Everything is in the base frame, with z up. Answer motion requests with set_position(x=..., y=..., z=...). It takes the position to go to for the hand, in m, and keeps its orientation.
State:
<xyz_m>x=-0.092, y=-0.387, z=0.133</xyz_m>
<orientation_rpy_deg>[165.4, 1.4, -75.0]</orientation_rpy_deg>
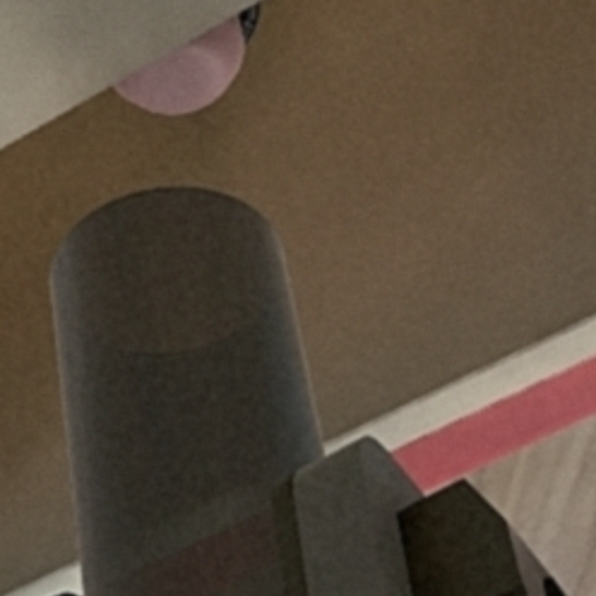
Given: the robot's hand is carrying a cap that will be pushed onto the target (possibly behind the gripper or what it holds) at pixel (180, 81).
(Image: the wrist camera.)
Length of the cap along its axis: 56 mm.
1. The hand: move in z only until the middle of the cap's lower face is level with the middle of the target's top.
set_position(x=-0.092, y=-0.387, z=0.119)
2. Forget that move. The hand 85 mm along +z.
set_position(x=-0.092, y=-0.387, z=0.218)
